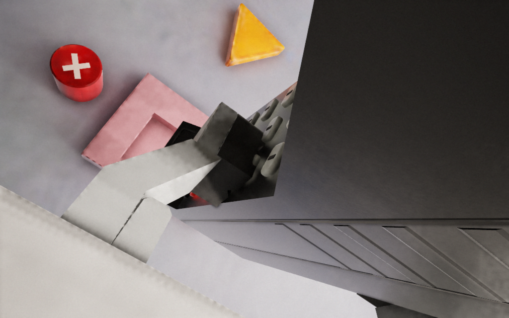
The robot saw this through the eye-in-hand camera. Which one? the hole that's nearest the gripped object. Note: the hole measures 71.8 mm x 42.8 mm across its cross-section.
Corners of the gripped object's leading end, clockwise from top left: (178, 130), (274, 196), (242, 258), (134, 192)
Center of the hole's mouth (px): (178, 161)
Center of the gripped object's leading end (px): (210, 194)
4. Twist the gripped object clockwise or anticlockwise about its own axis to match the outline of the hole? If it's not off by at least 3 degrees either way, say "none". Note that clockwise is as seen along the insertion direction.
none
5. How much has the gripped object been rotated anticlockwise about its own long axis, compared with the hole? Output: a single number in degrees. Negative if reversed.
0.0
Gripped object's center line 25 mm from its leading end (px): (224, 191)
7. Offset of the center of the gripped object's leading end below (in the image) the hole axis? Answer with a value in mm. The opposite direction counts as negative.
29.0
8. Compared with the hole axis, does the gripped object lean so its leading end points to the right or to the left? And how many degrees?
1.0 degrees right
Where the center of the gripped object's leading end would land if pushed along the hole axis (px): (184, 200)
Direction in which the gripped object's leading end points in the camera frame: [-0.39, 0.17, 0.90]
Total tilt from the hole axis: 1.2 degrees
